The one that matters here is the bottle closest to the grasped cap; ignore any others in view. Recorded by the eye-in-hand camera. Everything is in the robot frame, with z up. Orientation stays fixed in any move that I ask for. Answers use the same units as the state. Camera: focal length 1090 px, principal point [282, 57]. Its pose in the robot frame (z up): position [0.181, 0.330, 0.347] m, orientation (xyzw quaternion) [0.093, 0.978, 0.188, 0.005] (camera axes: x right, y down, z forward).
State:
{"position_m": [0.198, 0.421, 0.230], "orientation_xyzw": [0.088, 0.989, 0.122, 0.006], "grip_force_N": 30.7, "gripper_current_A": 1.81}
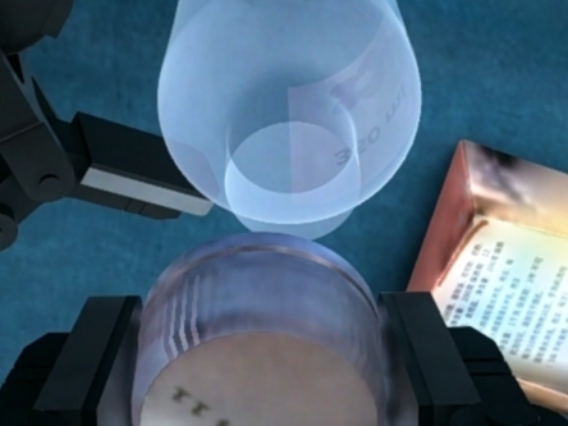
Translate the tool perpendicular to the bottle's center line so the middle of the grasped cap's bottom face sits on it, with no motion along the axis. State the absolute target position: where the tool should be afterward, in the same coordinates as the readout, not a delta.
[0.193, 0.427, 0.230]

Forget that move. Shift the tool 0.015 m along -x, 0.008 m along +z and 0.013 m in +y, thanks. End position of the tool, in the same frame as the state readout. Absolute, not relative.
[0.183, 0.434, 0.238]
